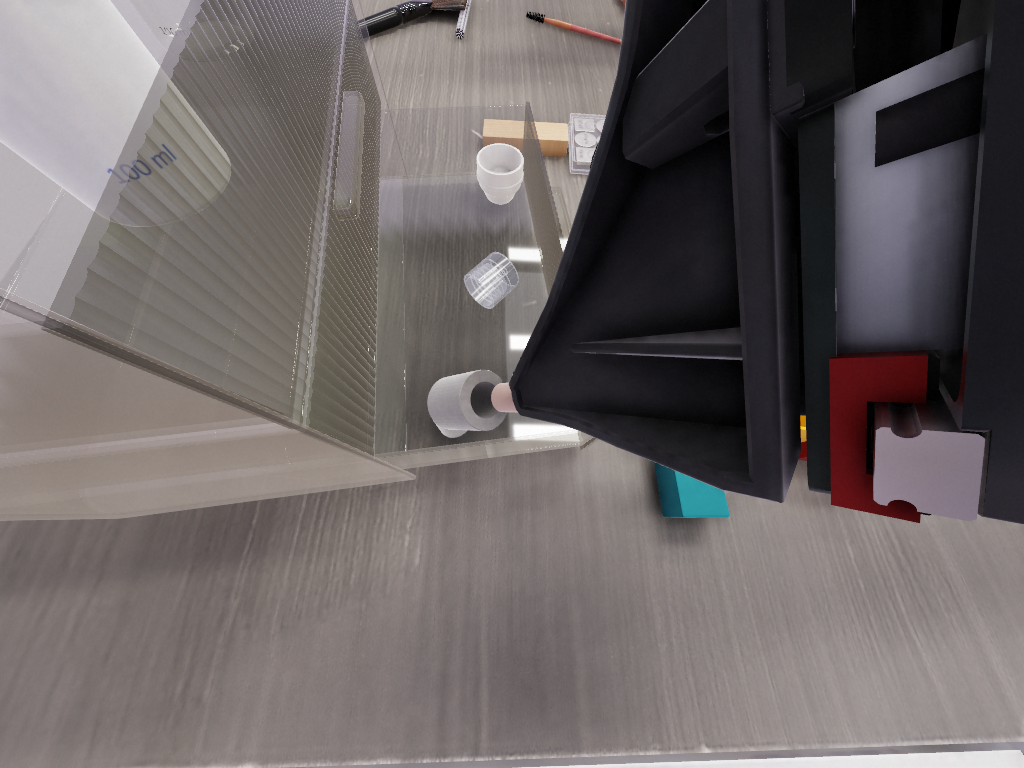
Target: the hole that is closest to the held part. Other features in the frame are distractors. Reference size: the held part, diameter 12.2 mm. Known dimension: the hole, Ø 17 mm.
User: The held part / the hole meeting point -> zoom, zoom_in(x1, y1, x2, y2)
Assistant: zoom_in(450, 350, 550, 450)
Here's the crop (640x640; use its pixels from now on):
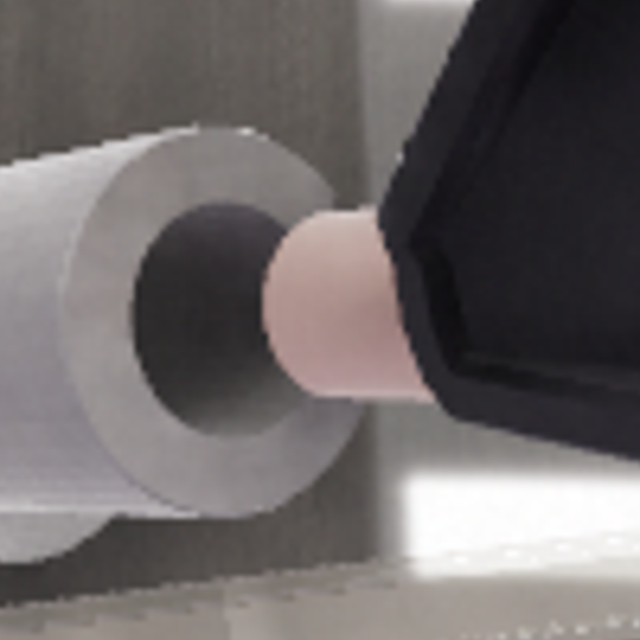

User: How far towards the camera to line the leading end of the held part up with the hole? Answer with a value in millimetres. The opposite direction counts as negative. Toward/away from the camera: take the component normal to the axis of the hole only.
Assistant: -0.8

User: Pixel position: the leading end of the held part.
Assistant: (336, 304)

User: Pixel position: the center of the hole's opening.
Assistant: (231, 319)

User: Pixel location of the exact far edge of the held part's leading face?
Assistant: (405, 298)

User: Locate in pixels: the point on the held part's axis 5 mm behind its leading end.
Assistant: (385, 303)

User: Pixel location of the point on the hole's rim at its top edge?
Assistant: (220, 200)

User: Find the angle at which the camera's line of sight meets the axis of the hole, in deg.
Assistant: 36.1°

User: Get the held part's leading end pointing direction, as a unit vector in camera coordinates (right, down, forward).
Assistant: [-0.66, 0.05, 0.75]

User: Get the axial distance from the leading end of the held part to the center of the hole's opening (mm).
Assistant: 12.9 mm

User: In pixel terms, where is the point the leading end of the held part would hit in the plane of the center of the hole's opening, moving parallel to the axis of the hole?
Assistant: (222, 315)
